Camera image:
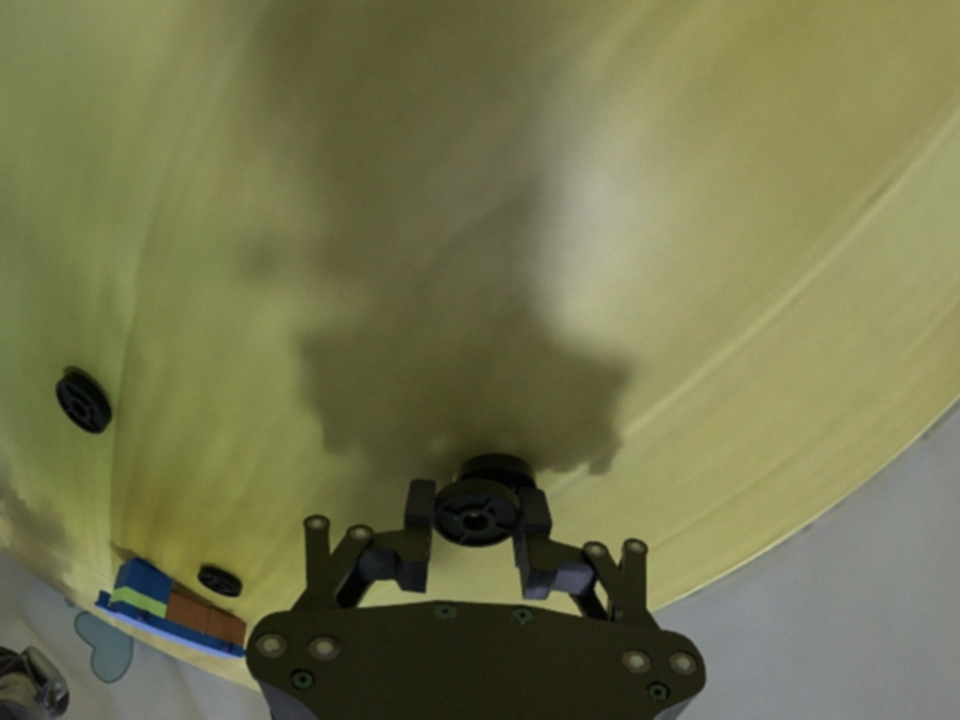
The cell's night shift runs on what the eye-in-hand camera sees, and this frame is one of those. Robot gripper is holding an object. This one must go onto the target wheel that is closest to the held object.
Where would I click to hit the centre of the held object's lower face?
(476, 507)
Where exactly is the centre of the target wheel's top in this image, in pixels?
(495, 494)
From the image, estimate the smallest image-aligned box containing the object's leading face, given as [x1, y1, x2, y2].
[432, 477, 519, 533]
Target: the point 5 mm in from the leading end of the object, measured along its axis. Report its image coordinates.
(476, 519)
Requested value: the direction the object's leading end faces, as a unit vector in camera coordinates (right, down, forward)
[0.00, -0.50, 0.86]
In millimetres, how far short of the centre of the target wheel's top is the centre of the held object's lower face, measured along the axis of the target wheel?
5 mm
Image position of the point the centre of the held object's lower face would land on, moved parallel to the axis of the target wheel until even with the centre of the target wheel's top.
(476, 494)
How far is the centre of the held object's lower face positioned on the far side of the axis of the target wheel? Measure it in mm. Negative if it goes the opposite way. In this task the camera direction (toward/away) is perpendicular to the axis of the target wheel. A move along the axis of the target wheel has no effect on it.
0
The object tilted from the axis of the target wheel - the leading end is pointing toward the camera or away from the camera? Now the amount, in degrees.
Away, 5°
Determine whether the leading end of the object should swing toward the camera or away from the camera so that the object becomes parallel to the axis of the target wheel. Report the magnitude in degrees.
Toward, 5°
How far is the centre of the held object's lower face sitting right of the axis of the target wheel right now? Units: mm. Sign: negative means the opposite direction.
-6
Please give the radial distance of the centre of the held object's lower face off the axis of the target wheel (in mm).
6 mm
